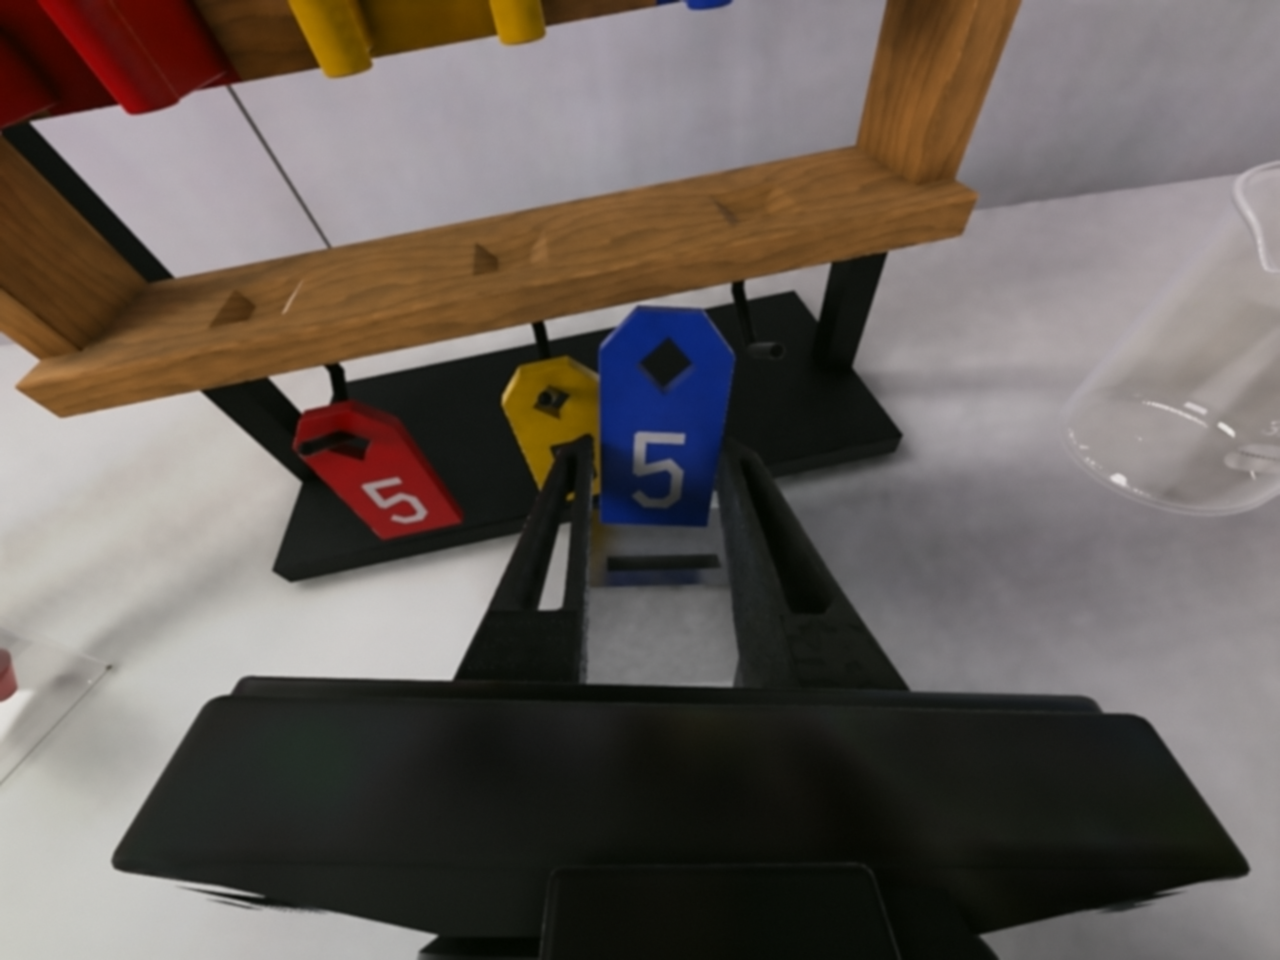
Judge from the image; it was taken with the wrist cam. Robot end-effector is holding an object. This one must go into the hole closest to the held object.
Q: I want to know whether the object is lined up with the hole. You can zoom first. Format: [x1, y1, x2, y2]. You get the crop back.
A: [400, 240, 770, 610]
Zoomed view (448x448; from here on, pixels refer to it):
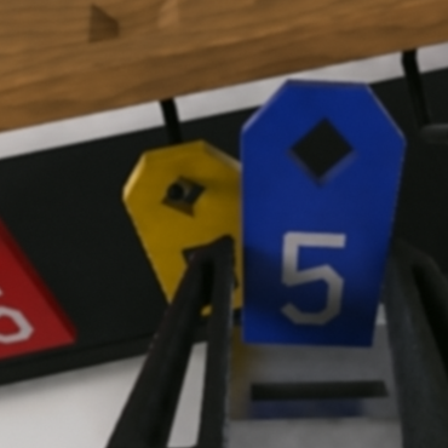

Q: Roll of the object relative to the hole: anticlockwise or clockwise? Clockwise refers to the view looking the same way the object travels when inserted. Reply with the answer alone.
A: clockwise

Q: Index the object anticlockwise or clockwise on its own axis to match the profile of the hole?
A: anticlockwise

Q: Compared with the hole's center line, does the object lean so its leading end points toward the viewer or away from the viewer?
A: away

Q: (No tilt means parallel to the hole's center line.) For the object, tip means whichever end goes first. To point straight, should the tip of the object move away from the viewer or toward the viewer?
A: toward

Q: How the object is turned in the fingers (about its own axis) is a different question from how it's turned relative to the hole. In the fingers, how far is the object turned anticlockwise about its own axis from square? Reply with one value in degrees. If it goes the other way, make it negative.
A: -1

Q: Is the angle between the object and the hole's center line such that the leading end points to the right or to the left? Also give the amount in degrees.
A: 1° left

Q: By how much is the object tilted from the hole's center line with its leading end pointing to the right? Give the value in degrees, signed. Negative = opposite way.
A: -1

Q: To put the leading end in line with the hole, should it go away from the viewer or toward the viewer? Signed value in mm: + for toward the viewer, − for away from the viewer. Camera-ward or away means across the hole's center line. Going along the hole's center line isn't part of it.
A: +8.9

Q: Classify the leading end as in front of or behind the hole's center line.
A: behind

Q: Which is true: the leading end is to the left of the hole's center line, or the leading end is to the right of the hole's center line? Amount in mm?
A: 3.5 mm left

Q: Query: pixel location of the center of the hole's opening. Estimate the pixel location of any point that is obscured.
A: [319, 390]

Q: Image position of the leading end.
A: [307, 339]

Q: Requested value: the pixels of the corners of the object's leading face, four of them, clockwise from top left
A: [243, 330], [370, 335], [372, 348], [242, 343]

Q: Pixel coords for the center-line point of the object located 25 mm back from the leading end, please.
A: [314, 246]

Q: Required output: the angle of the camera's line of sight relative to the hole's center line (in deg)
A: 50

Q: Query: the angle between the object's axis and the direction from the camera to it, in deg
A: 51

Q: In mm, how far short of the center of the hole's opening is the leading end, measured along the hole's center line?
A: 7.5 mm

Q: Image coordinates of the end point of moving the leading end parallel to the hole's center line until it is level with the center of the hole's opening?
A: [305, 365]

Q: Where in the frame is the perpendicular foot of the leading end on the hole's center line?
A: [321, 363]

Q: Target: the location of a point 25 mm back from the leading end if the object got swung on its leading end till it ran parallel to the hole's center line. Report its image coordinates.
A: [313, 242]
